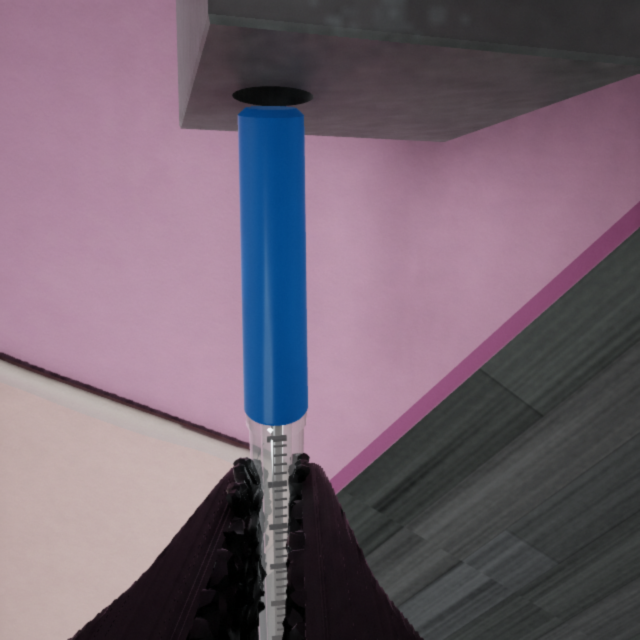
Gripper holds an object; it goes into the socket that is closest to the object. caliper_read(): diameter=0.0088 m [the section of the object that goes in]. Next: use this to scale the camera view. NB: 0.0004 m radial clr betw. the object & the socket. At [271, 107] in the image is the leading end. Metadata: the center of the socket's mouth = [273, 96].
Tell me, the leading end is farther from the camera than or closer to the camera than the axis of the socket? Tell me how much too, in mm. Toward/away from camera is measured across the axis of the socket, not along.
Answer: closer, 1.6 mm
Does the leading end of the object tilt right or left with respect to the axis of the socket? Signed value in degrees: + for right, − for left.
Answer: 0
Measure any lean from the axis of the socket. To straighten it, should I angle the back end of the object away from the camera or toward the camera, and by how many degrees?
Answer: Toward the camera, 17 degrees
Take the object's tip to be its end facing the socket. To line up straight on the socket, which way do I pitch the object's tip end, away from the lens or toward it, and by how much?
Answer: Away from the lens, 17°
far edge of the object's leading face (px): [270, 105]
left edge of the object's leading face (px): [237, 107]
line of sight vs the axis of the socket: 77°
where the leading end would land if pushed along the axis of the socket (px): [270, 93]
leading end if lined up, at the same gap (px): [273, 110]
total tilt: 17°
